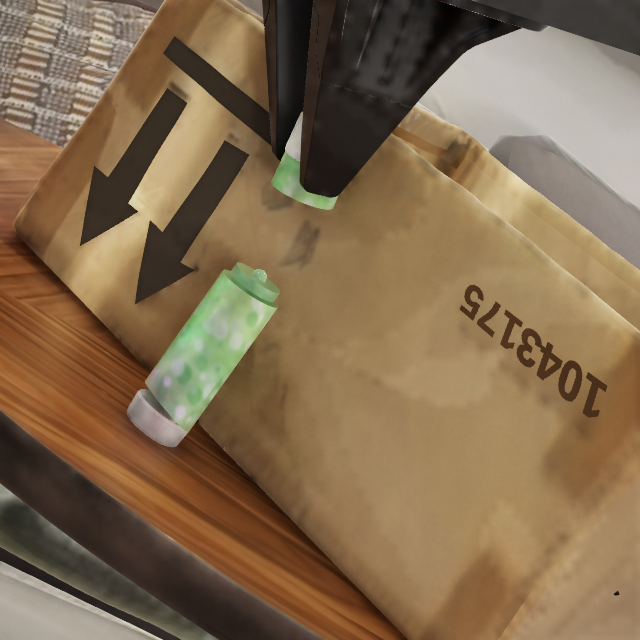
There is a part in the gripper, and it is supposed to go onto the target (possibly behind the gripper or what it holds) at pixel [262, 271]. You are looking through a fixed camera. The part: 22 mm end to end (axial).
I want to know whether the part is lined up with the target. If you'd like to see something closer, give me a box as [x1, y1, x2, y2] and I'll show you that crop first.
[220, 130, 390, 300]
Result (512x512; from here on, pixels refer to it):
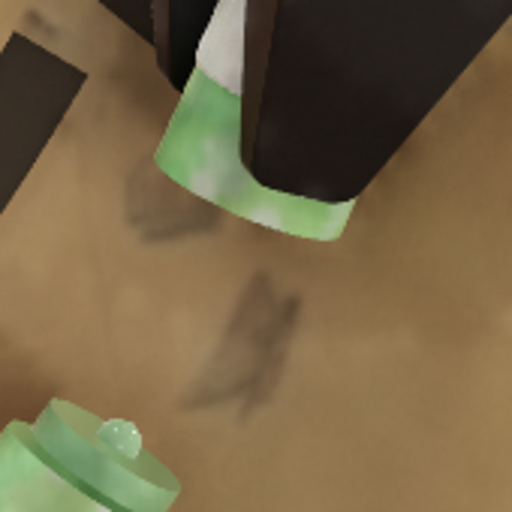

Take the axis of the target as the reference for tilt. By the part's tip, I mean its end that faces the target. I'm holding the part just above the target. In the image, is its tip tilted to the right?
Yes

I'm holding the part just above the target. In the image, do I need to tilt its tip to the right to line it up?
No

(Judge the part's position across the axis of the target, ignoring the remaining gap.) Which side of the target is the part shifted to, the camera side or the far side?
The far side, 2 mm.

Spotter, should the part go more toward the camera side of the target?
Yes

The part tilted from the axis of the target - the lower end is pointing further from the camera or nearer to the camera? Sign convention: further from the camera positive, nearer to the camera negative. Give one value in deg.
5

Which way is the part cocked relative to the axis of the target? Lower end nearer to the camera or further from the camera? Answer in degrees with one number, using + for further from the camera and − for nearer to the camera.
5

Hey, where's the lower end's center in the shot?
(247, 196)

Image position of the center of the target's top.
(129, 425)

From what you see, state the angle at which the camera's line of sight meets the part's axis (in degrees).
77°

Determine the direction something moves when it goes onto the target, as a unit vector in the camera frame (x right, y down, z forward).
[-0.56, 0.80, 0.20]

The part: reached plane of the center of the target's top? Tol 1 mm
No

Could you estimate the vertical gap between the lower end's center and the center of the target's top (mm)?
24 mm

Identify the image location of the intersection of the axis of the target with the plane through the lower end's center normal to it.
(271, 217)

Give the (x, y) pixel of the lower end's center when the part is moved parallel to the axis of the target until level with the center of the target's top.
(106, 403)
